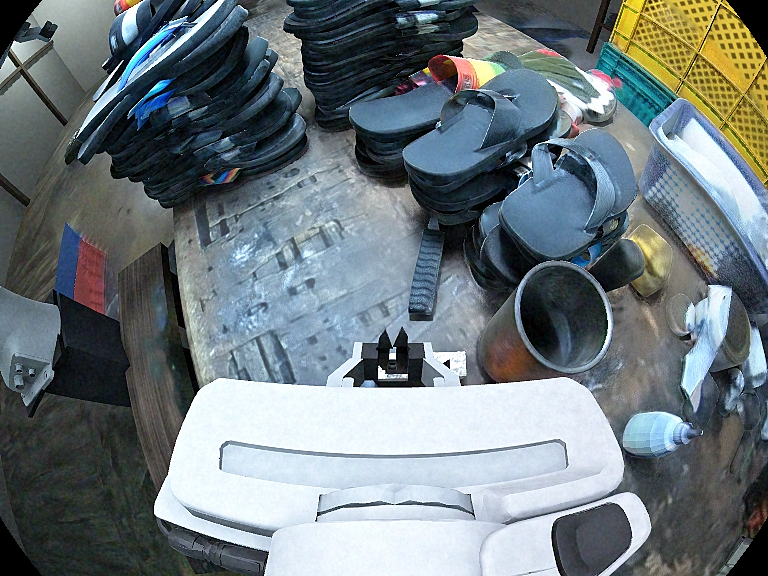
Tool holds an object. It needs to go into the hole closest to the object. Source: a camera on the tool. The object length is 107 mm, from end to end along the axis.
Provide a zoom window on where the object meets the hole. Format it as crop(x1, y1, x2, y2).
crop(350, 330, 450, 430)
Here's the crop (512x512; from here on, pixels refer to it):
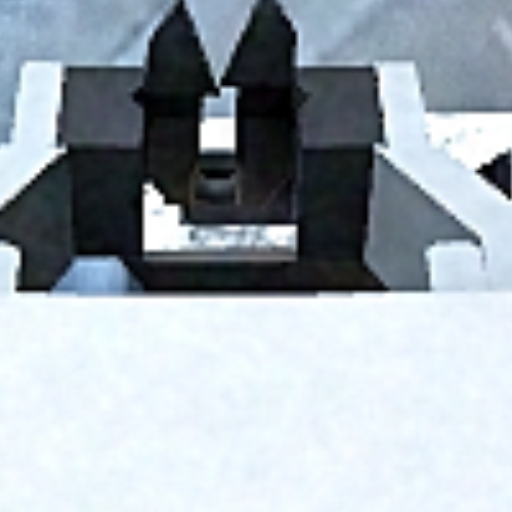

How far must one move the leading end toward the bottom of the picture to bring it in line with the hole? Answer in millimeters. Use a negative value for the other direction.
-2.0

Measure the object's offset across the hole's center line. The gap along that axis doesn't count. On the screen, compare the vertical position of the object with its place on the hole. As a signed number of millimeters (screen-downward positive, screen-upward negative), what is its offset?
+2.0 mm

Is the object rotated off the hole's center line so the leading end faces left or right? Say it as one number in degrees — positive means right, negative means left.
-3

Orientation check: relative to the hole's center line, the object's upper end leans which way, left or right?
Right

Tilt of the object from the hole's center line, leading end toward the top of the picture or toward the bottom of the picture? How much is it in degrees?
Down, 3 deg
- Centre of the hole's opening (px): (251, 187)
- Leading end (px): (214, 194)
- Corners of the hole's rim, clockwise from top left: (183, 152), (319, 150), (320, 222), (182, 224)
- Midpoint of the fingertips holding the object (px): (219, 100)
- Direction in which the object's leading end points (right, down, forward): [0.02, 0.43, 0.90]
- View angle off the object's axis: 11 deg

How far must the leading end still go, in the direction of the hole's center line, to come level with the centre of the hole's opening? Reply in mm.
Hard to tell from nearly end-on: roughly 0 to 22 mm. A look from the side would help.
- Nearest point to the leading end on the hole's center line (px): (250, 181)
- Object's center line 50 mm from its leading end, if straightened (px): (195, 146)
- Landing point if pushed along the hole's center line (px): (217, 199)
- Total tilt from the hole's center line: 5 deg
